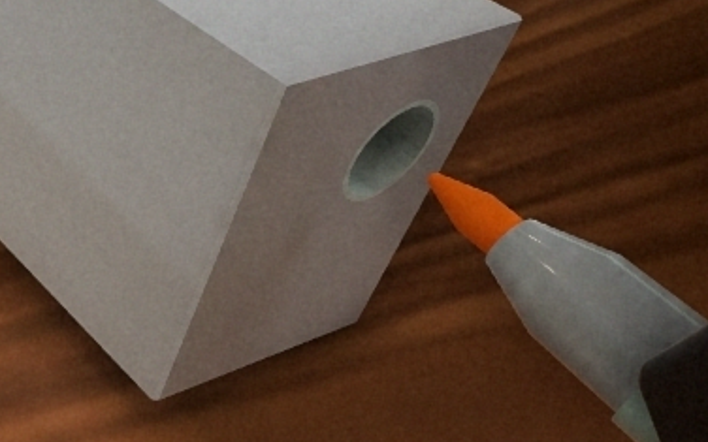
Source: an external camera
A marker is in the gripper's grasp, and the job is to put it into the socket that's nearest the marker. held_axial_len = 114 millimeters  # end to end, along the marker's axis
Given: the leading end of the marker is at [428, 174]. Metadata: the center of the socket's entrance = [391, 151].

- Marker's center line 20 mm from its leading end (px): [607, 323]

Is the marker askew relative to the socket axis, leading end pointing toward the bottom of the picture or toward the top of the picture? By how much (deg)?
Up, 6°
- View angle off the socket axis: 66°
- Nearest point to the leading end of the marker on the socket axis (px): [459, 197]
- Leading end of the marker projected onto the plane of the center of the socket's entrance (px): [358, 127]

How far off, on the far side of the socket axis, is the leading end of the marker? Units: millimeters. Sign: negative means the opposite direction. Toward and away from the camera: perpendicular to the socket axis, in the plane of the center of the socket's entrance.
-10.0

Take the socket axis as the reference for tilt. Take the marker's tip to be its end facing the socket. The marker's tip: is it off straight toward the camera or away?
Toward, by 7°.

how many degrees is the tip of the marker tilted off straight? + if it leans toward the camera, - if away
+7°
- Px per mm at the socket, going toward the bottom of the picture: 9.5
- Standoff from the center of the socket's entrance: 8.8 mm
